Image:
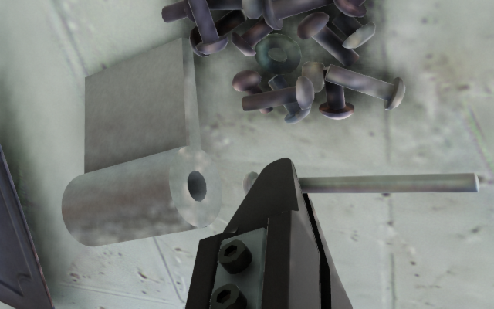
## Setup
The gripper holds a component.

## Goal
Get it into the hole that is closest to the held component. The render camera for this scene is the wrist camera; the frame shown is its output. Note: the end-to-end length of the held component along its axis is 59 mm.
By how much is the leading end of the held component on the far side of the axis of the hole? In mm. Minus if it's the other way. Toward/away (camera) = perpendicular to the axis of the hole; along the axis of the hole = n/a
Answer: 2.8

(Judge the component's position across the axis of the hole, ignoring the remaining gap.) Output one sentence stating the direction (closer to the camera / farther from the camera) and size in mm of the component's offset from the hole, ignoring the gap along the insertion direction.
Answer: The component is 2.8 mm farther from the camera.
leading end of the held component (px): (247, 184)
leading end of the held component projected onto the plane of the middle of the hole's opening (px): (205, 193)

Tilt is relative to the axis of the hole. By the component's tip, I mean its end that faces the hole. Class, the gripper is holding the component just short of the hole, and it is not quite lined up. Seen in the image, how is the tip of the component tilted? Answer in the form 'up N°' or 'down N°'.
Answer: up 8°

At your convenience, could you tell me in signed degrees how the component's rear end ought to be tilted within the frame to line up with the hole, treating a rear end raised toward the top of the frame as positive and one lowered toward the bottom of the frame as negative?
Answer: +8°
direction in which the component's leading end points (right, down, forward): [-0.73, 0.05, 0.68]
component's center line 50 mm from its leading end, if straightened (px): (440, 143)

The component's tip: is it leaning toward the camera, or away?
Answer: away

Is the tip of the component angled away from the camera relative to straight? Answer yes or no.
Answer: yes
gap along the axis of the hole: 13.8 mm

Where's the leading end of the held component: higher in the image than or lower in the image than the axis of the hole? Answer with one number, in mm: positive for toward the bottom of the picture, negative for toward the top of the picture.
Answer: 2.5
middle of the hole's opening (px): (197, 186)
